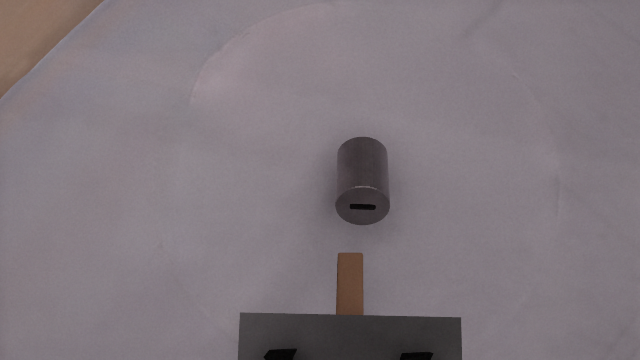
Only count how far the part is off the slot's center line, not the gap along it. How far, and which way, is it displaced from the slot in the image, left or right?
4 mm left
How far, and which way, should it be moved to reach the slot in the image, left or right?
4 mm right
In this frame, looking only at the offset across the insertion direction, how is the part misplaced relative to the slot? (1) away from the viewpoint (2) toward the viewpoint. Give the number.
1
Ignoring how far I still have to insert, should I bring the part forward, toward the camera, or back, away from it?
I should bring it forward.
